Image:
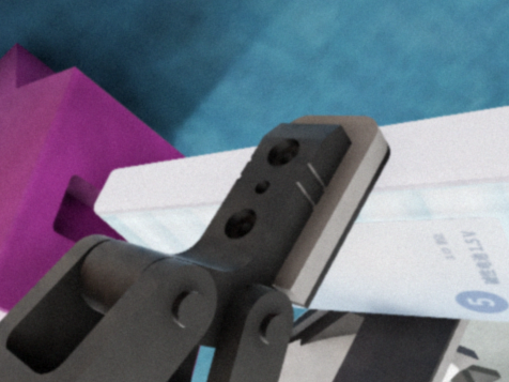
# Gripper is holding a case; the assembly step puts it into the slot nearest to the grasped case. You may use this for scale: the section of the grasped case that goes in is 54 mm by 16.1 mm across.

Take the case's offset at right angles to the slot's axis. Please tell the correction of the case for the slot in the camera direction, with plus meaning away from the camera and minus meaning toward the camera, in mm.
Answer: +3.8 mm

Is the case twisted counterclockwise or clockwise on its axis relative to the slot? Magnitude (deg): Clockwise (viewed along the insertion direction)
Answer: clockwise, 9°

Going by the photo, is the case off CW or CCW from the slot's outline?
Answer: It's off 9° CW.

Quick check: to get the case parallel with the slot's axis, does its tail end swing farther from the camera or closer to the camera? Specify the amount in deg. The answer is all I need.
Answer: closer, 1°

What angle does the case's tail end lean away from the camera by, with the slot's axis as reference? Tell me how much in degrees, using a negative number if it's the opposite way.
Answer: 1

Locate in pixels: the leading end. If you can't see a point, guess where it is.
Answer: (155, 239)

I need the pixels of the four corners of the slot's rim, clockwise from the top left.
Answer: (72, 172), (186, 246), (171, 295), (50, 229)

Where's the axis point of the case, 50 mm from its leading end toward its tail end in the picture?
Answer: (293, 236)

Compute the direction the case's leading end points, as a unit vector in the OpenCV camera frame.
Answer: [-0.73, 0.03, 0.68]

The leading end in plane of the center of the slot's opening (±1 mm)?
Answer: no

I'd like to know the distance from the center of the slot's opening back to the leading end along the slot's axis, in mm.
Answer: 18.4 mm

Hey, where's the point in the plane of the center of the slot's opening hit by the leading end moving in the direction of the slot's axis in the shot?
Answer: (118, 240)
